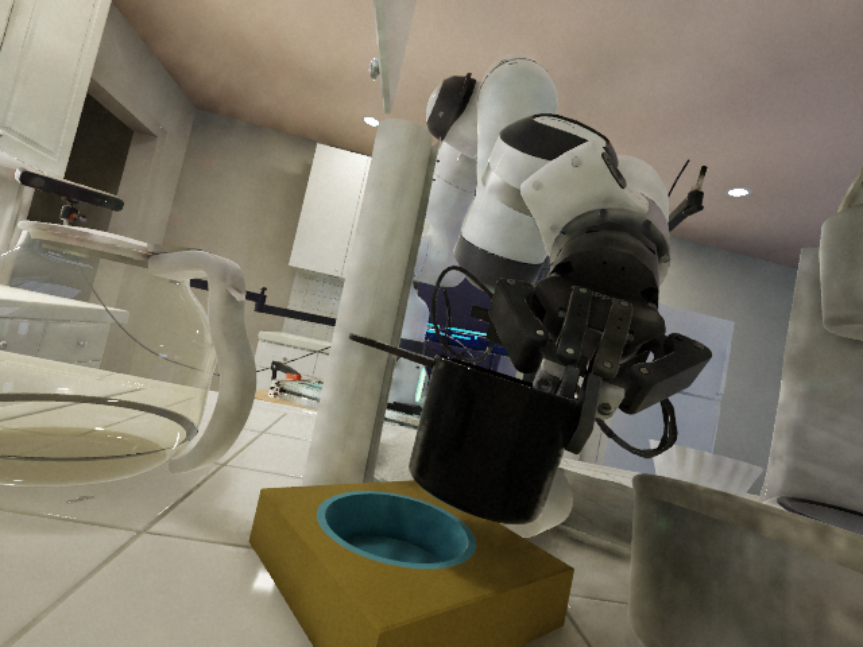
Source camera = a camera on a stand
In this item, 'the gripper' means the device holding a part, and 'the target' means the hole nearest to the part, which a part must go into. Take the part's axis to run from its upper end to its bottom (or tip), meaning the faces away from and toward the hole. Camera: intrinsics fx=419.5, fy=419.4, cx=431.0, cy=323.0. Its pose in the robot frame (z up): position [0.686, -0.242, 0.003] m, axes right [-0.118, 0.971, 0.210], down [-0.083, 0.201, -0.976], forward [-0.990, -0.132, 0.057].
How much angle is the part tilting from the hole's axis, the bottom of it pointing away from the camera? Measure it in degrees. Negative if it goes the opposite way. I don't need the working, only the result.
1
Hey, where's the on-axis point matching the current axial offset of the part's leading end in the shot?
(407, 474)
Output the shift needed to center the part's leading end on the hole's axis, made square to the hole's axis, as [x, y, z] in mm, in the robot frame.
[-0.2, -34.1, 0.0]
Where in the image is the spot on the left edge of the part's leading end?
(408, 469)
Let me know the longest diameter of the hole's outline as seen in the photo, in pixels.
146 px
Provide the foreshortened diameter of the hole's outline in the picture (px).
63 px
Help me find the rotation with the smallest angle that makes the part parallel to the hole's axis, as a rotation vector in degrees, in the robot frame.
[5, 0, 0]
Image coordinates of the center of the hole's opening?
(397, 523)
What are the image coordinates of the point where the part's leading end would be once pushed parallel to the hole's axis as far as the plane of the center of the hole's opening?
(461, 541)
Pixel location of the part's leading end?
(471, 491)
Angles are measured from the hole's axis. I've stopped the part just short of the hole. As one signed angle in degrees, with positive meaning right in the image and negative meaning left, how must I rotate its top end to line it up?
-5°
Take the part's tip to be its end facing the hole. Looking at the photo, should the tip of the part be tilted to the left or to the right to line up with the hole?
To the right.
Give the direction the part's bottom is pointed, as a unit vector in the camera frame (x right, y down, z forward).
[-0.30, 0.95, -0.04]
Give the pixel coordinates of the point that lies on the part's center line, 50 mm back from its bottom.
(500, 398)
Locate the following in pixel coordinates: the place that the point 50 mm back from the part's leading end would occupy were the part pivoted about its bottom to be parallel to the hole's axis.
(491, 395)
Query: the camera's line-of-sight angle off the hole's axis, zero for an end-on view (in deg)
67 degrees
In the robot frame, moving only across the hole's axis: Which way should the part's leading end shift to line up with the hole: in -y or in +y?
-y
